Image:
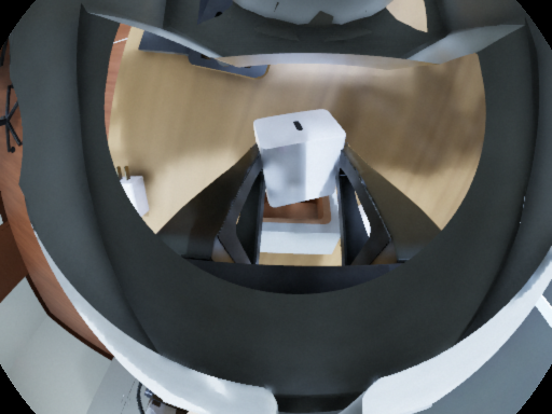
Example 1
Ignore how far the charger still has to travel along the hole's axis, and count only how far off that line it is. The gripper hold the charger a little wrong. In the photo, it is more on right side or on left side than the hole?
Right side
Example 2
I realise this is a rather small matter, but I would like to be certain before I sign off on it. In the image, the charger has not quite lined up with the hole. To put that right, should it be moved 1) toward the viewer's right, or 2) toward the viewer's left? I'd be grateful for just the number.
2
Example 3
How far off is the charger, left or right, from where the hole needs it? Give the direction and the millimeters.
4.2 mm right
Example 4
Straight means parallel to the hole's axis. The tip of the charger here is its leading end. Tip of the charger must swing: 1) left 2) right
1
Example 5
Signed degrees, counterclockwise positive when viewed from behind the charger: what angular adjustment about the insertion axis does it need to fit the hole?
-16
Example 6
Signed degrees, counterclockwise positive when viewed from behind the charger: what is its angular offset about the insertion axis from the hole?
+16
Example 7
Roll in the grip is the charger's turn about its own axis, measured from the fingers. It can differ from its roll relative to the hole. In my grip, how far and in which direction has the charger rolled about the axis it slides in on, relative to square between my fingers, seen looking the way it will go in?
17° counterclockwise
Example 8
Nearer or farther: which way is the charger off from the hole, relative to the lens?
Nearer
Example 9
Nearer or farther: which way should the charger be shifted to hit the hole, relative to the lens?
Farther
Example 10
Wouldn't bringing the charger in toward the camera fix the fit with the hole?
No
